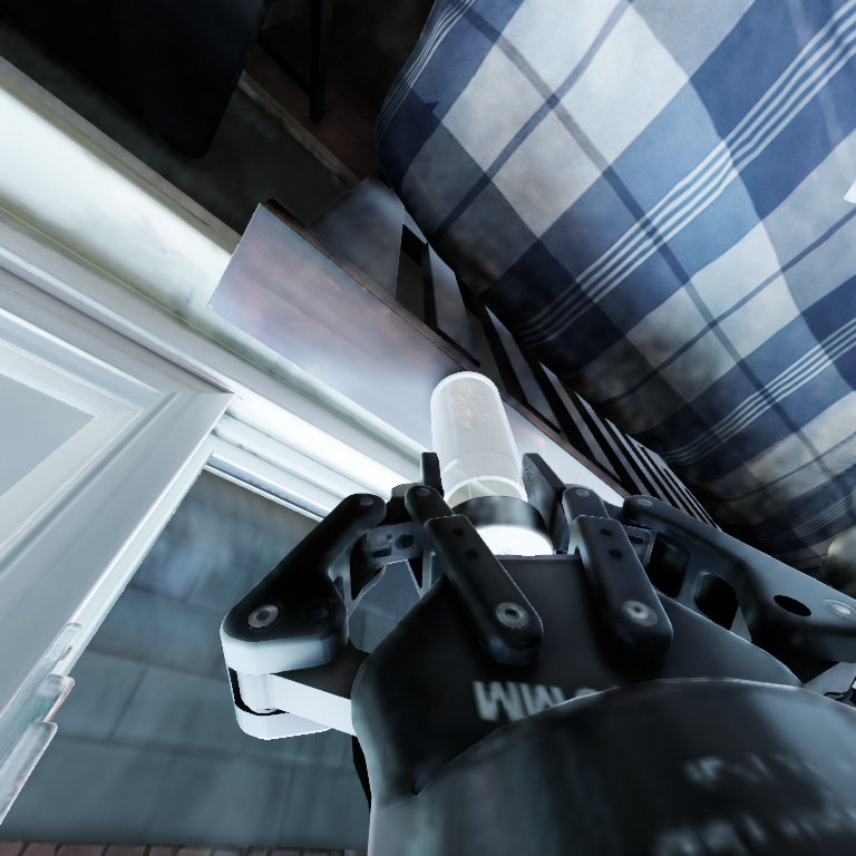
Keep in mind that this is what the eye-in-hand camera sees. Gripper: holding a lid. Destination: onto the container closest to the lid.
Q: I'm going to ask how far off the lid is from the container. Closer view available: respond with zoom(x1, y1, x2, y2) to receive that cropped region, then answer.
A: zoom(420, 380, 630, 590)
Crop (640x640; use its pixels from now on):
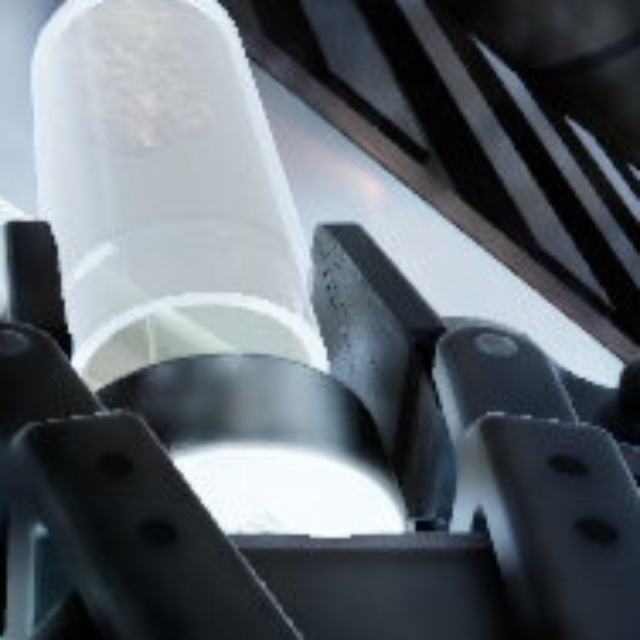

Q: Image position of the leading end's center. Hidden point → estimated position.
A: [209, 467]

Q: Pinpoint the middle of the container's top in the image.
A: [195, 386]

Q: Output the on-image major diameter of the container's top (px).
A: 266 px

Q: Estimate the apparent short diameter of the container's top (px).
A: 172 px

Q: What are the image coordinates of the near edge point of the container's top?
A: [178, 294]

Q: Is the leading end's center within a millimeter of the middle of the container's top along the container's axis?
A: no

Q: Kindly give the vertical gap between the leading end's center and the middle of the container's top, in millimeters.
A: 18 mm

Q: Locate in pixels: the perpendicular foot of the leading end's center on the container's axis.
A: [215, 488]

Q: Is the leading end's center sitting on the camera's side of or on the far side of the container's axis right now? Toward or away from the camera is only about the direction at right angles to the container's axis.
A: camera's side

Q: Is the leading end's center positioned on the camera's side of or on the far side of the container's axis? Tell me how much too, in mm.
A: camera's side, 5 mm
